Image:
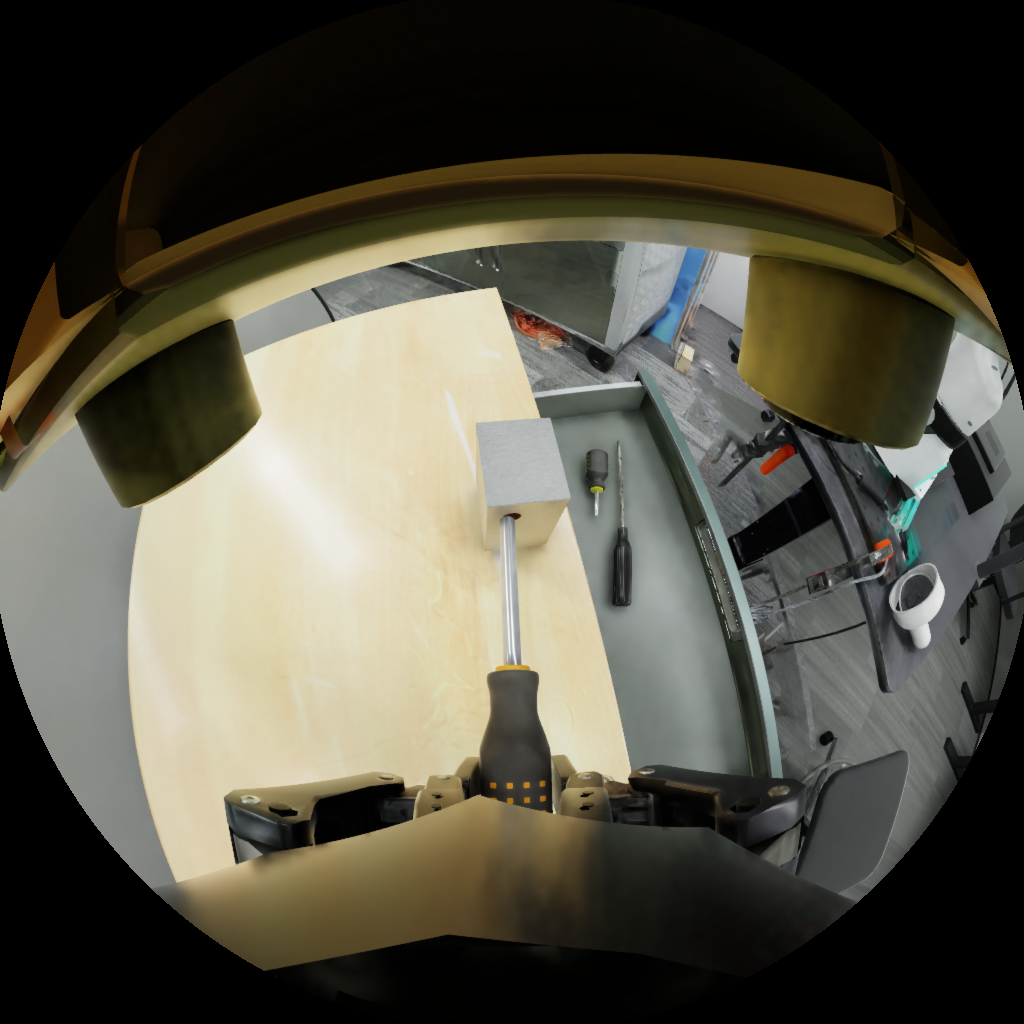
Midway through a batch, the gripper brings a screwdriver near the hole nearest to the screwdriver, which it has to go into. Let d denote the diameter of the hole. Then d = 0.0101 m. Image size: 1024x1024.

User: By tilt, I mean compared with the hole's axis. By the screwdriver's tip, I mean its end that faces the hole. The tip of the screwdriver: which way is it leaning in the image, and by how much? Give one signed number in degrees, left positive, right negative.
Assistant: -6°
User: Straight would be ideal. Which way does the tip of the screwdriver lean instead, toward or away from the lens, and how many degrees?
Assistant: Away from the lens, 10°
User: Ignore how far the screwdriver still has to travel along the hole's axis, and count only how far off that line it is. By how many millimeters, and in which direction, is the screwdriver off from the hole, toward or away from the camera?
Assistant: 3 mm toward the camera
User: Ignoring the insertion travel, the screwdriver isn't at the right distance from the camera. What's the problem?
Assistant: It's too close to the camera.
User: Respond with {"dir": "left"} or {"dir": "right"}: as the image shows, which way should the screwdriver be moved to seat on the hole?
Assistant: {"dir": "right"}
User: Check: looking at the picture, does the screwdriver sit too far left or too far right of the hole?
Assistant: Too far left
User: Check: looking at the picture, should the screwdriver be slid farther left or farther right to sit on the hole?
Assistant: Farther right
